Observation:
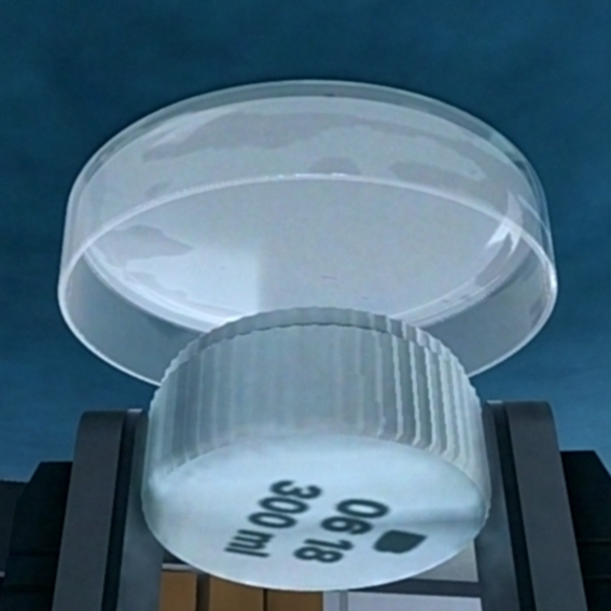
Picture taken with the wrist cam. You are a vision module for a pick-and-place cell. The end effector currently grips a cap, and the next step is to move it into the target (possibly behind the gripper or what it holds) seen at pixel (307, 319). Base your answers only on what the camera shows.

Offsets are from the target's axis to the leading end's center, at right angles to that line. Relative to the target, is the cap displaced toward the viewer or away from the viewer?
Away from the viewer
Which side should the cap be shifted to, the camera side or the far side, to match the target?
The camera side, 6.7 mm.
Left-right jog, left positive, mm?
0.7 mm
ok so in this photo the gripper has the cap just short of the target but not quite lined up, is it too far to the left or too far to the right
too far to the right
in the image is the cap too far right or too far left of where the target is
too far right
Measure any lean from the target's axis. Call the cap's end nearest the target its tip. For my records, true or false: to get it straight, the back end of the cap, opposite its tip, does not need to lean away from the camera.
False
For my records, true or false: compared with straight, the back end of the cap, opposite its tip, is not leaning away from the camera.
True
